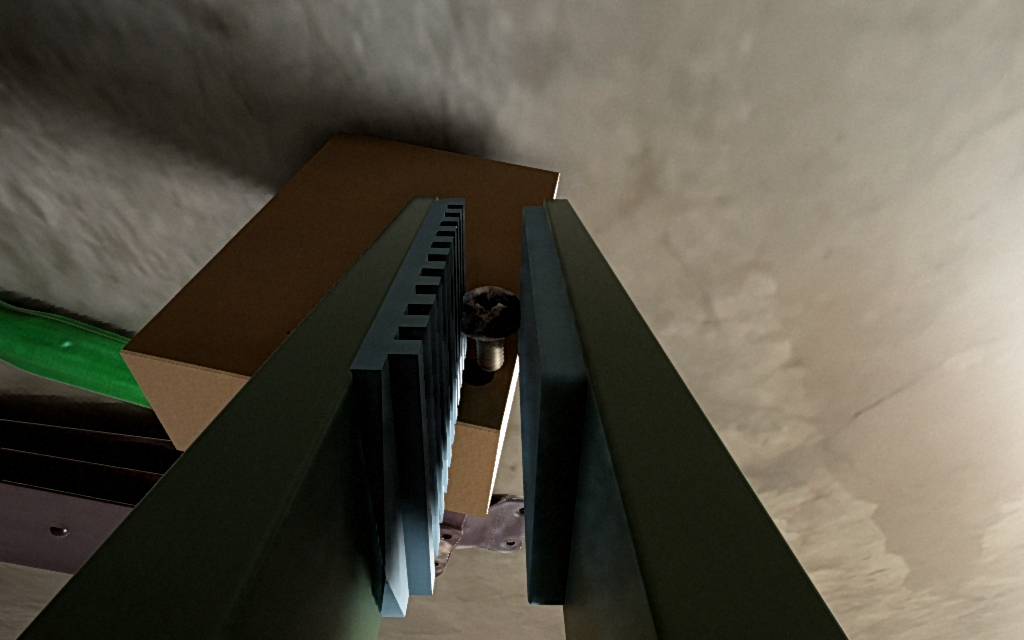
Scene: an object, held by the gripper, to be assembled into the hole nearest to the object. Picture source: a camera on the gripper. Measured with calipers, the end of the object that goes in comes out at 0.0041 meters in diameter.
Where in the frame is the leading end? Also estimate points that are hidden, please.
(490, 362)

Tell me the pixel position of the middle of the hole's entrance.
(476, 372)

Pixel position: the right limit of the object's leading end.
(503, 362)

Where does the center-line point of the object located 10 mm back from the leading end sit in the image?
(489, 318)

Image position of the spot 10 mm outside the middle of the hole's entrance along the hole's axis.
(481, 328)

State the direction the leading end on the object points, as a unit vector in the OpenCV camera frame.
[-0.01, 0.70, 0.71]

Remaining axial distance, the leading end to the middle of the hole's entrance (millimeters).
1.8 mm

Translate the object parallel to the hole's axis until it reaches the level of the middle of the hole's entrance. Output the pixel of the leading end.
(489, 369)

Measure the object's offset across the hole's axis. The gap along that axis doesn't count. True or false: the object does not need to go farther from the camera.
True

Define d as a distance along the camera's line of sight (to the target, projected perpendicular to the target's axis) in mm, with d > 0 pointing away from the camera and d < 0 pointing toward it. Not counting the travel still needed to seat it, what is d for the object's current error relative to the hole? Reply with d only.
0.8

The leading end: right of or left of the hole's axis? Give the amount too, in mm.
2.0 mm right

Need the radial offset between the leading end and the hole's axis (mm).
2.2

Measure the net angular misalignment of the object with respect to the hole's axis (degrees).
6
